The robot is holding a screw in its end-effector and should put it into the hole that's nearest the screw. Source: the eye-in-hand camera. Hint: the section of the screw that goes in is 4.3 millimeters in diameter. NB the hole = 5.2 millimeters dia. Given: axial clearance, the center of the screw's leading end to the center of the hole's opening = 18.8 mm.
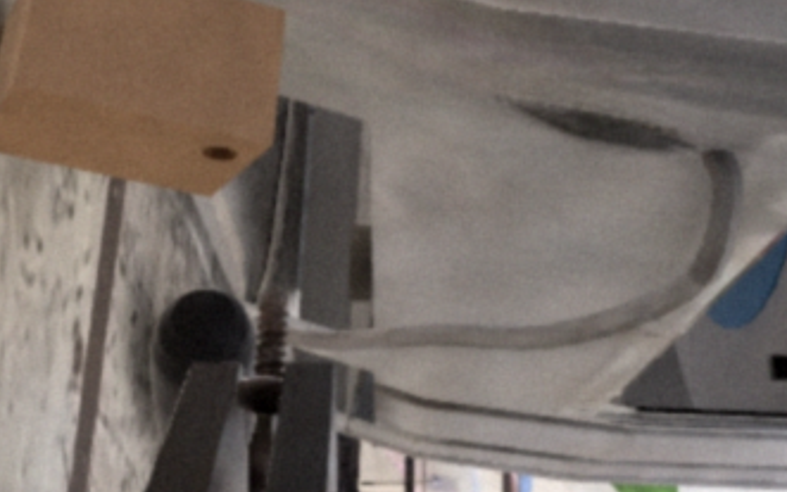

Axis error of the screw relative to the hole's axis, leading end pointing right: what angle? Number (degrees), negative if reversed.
0

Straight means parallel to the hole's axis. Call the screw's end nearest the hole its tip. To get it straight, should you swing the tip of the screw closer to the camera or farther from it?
closer

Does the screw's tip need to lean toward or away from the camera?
It needs to lean toward the camera.

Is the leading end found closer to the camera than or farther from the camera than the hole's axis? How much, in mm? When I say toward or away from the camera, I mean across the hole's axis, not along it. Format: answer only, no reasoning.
1 mm farther

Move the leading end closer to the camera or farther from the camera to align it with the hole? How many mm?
1 mm closer

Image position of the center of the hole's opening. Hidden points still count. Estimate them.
(219, 153)

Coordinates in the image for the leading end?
(275, 288)

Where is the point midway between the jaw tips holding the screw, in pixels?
(266, 430)

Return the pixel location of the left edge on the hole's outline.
(201, 152)

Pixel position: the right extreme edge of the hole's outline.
(237, 155)

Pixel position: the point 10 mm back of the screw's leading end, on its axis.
(269, 358)

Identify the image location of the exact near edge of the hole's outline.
(219, 146)

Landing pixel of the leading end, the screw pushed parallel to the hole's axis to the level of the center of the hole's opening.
(286, 163)
